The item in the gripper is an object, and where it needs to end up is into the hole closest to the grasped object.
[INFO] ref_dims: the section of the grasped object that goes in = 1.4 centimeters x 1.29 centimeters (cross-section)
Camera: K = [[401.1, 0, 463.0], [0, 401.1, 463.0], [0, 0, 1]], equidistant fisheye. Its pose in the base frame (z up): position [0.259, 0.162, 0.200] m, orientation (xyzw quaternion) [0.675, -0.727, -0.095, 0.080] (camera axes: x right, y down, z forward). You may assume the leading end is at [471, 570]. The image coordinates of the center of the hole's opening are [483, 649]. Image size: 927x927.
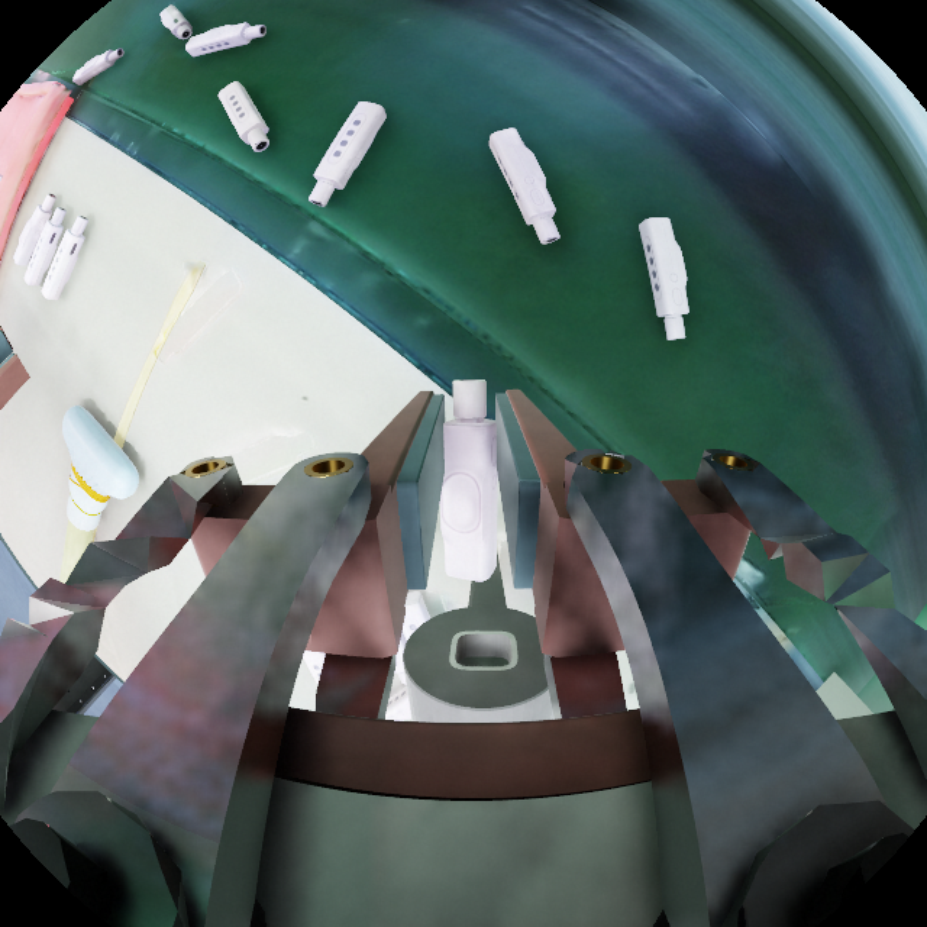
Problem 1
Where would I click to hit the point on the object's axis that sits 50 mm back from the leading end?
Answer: [469, 405]
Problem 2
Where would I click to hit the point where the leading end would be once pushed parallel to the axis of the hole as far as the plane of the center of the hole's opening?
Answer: [472, 625]
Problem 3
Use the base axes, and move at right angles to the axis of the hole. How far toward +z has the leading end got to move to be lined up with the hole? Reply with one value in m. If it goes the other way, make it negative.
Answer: +0.0127
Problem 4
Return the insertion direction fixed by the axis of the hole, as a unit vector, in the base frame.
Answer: [-1.00, 0.05, 0.00]
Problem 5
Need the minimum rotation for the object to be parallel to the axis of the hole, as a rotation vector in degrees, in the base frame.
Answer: [0, 1, 0]
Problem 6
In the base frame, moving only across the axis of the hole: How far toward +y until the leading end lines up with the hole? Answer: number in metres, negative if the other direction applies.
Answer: -0.0034
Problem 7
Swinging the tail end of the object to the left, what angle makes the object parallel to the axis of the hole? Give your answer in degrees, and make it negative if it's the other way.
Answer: 0
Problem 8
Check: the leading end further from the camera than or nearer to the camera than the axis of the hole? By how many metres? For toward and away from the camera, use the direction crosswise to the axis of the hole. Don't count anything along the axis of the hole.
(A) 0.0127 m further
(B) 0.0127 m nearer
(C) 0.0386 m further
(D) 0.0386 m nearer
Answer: A
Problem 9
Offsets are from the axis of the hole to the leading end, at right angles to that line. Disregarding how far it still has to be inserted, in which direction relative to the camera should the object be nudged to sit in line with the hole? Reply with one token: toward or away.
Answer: toward
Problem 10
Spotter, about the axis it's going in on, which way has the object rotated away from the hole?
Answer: Clockwise
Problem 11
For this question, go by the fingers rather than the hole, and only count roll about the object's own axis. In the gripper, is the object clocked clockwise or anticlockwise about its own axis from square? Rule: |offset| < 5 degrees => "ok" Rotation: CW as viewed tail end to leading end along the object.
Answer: Clockwise
